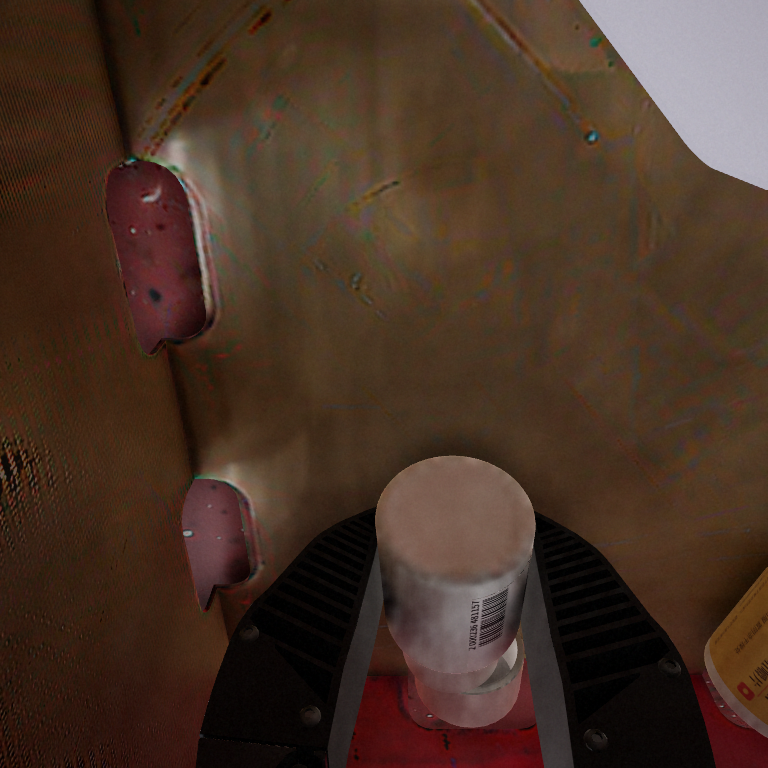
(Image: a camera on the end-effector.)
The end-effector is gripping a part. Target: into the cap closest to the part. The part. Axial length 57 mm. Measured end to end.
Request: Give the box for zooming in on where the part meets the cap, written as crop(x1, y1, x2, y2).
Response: crop(210, 338, 640, 768)
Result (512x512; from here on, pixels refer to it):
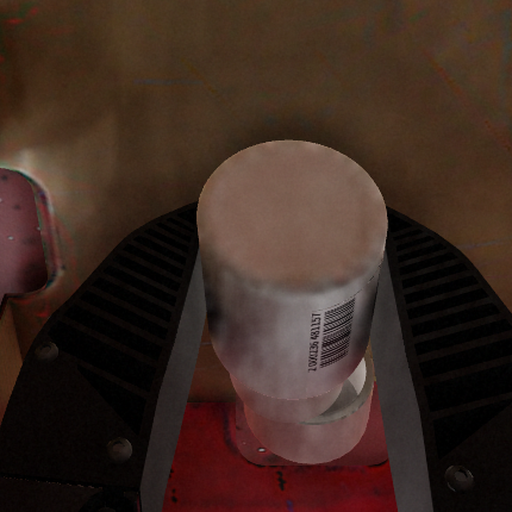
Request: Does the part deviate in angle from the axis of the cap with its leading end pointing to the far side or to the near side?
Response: far side
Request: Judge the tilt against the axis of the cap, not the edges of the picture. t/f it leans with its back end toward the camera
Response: true
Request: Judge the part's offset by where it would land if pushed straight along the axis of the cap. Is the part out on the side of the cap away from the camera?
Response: No
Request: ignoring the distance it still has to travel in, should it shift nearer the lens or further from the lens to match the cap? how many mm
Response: further from the lens, 3.0 mm
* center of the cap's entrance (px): (307, 364)
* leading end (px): (286, 364)
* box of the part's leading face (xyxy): [228, 311, 345, 423]
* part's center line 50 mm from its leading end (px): (290, 230)
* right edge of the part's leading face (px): (345, 369)
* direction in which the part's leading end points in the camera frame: [0.05, 0.75, 0.66]
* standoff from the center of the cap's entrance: 3.1 mm
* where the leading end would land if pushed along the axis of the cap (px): (286, 373)
